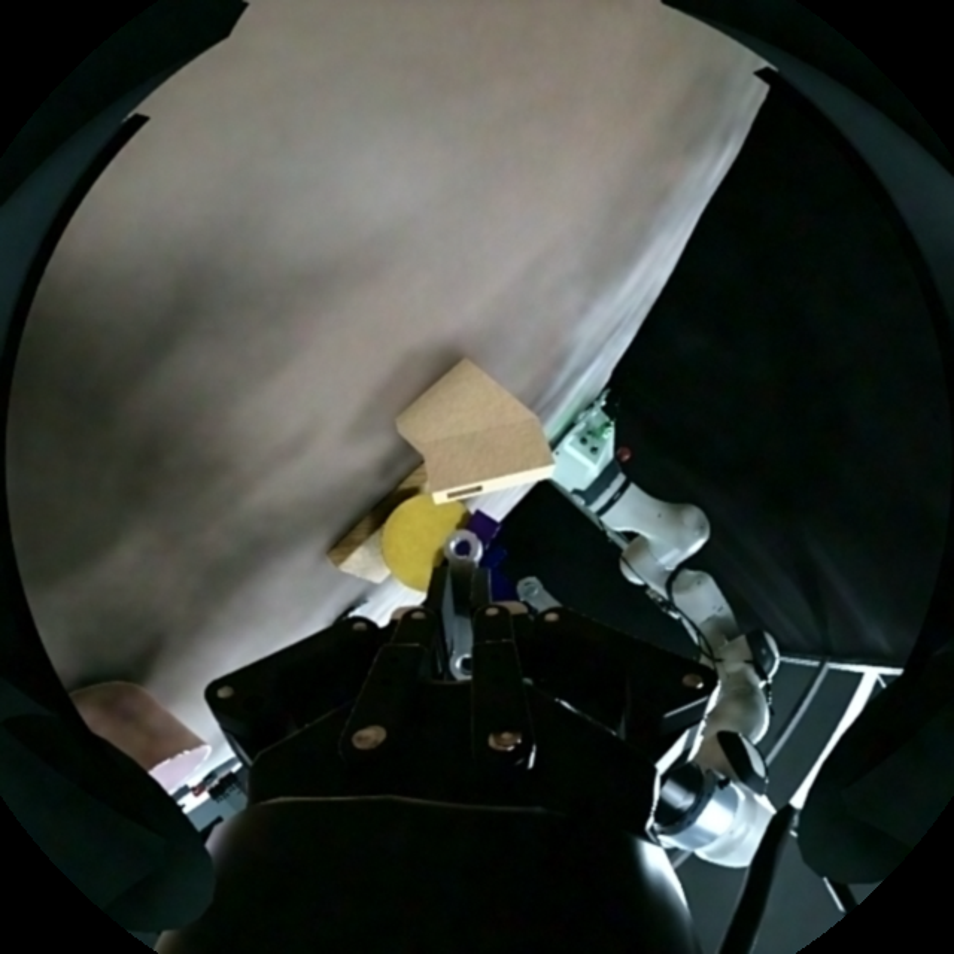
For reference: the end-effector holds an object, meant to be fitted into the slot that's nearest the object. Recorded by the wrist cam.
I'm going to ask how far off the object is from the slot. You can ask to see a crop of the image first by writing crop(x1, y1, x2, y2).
crop(360, 470, 590, 700)
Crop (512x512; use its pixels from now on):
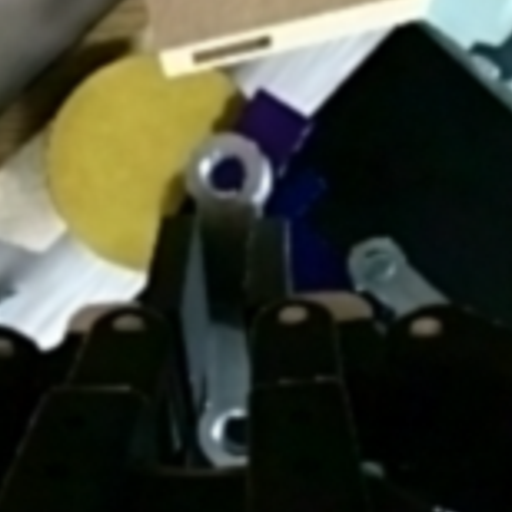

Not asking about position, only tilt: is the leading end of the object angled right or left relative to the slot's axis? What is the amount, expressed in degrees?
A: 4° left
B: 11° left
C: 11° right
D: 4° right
C

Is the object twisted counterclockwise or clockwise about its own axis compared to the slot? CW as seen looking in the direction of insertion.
Counterclockwise

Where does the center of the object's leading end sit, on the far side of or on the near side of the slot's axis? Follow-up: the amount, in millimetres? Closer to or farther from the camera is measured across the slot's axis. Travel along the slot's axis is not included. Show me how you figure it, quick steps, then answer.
Leading end at x=226, y=134, slot at x=232, y=50
Gap along the axis ≈ 20.3 mm
Pushed straight in, it lands at x=203, y=43
Its miss has a component of 13.0 px to the near side
Scale that way ≈ 1.85 px/mm
Offset = 13.0 / 1.85 = 7.0 mm
=> Near side, 7.0 mm

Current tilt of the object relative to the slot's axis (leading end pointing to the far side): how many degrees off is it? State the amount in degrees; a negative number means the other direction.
-9

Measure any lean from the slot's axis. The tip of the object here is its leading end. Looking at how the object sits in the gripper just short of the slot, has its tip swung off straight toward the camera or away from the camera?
Its tip has swung 9° toward the camera.

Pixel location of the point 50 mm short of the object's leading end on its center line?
x=238, y=385

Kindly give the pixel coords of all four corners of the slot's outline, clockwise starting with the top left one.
x=191, y=52, x=271, y=34, x=271, y=47, x=194, y=65

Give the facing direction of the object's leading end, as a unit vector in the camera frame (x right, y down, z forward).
[-0.05, -0.96, 0.26]
